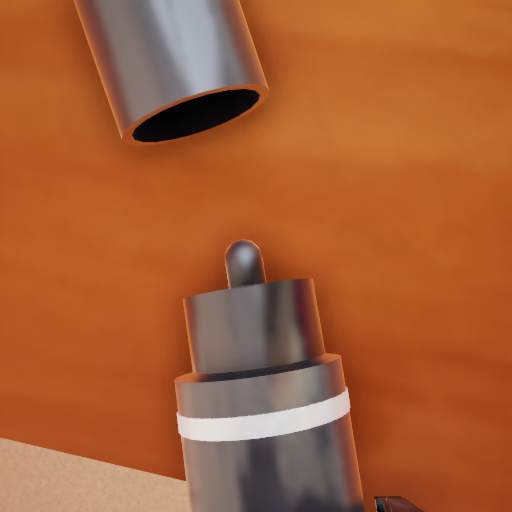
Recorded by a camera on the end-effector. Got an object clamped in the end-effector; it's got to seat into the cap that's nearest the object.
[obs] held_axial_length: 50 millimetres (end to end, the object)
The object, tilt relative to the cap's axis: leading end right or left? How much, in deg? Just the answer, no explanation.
11 degrees right
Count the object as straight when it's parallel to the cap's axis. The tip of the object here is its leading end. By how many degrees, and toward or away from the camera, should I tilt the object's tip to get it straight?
9 degrees, toward the camera.
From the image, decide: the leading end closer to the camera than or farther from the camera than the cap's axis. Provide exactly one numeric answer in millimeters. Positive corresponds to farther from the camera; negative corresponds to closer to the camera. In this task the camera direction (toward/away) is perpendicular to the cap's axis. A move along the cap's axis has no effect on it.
-3.8
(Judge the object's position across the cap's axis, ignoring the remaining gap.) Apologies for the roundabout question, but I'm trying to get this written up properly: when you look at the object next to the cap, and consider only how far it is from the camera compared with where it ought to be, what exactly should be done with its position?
Move it farther from the camera
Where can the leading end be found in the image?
(240, 239)
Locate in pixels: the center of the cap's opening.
(196, 117)
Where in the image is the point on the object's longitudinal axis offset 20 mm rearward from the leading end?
(262, 395)
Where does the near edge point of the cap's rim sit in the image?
(190, 98)
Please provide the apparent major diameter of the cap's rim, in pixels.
133
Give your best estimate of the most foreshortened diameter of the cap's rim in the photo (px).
35
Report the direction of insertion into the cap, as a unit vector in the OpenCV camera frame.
[-0.32, -0.95, -0.04]
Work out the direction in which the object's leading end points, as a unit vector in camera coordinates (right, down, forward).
[-0.14, -0.98, 0.12]
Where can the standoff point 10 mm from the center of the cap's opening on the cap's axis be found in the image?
(220, 186)
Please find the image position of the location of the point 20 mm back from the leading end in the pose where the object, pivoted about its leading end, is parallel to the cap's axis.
(289, 383)
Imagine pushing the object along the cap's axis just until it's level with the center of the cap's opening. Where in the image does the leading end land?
(196, 109)
